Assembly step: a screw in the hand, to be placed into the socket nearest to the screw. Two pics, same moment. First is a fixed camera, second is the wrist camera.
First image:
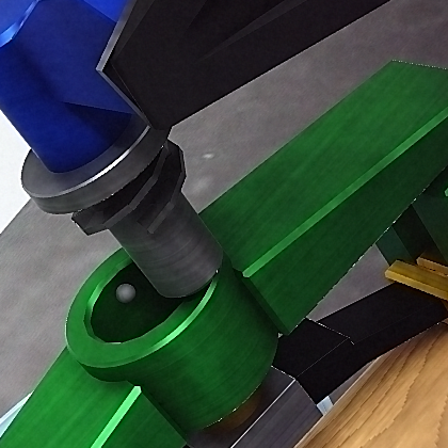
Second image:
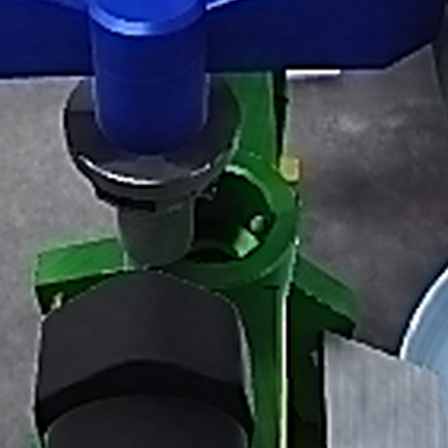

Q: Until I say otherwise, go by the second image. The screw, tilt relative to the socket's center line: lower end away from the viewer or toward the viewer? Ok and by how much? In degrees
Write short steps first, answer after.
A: If it were straight, the screw would be seen about 35° from end-on
It's seen about 34° from end-on
Its upper end leans 35 - 34 = 1° toward the viewer, so its lower end points away from the viewer
Answer: Away, 1°
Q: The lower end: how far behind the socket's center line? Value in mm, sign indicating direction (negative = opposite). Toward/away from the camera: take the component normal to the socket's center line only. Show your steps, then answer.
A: The second image: lower end at (156, 239), socket at (210, 211)
The first image: lower end at (193, 274), socket at (138, 292)
Let g be the gap along the axis, d the offset away from the second image's camera, and s the offset to the right in the second image
s ≈ -8.9 mm
In the second image it looks -5.0 mm out along the axis: 0.6 g + 0.8 d + 0.04 s = -5.0
In the first image it looks -3.3 mm out along the axis: 0.83 g - 0.14 d + 0.53 s = -3.3
Solving: g = 0.6 mm, d = -6.3 mm
Answer: -6.3
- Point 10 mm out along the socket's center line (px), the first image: (105, 252)
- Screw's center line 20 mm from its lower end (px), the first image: (126, 185)
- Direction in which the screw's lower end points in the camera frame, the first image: [0.59, 0.62, 0.52]
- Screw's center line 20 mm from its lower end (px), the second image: (153, 161)
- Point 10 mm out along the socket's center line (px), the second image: (212, 172)
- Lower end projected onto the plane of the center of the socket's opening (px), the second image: (156, 241)
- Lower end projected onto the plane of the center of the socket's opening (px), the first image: (195, 277)
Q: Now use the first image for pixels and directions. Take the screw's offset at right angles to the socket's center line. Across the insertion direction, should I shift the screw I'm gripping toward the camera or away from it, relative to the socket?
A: I should shift it away from the camera.
